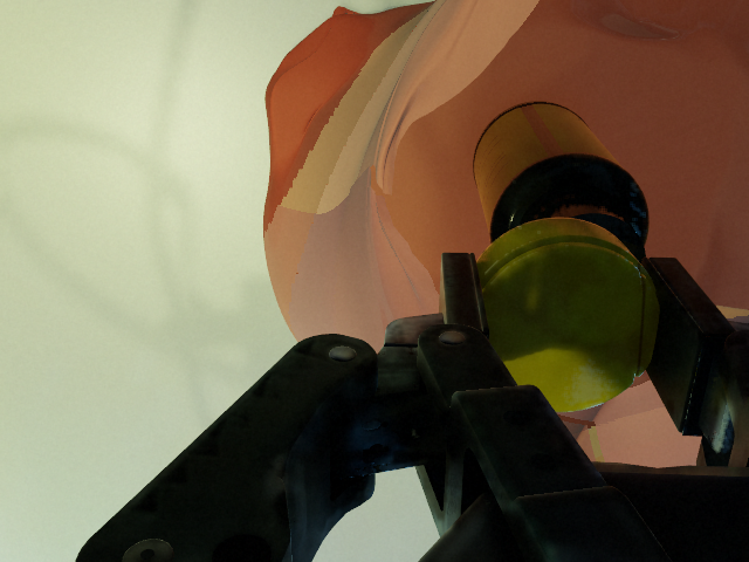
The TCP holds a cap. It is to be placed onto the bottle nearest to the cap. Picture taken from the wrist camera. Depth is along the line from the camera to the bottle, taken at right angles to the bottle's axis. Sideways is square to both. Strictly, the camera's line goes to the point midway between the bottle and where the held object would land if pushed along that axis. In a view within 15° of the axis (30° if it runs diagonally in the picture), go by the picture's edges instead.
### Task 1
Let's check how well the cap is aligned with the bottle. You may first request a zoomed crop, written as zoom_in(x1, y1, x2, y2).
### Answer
zoom_in(309, 0, 749, 440)
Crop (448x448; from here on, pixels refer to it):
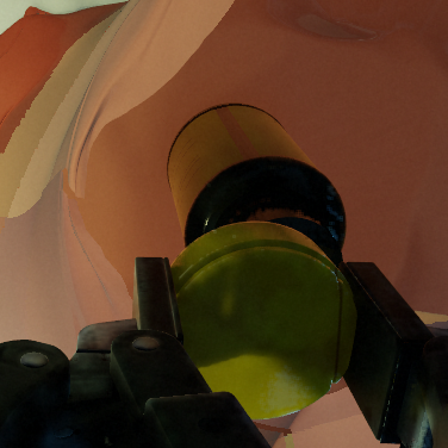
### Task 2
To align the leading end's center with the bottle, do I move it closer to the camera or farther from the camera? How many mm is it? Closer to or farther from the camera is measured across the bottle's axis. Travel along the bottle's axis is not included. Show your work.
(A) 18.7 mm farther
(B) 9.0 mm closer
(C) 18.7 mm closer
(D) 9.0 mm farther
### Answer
Leading end at (247, 305), bottle at (283, 271)
Gap along the axis ≈ 43.8 mm
Pushed straight on, it lands at (220, 232)
Its miss has a component of 61.0 px closer to the camera
Scale that way ≈ 3.27 px/mm
Offset = 61.0 / 3.27 = 18.7 mm
Answer: A
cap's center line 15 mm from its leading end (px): (260, 337)
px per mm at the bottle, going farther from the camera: 3.2
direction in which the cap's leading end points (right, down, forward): [0.03, -0.42, 0.91]
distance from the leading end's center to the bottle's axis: 21.9 mm
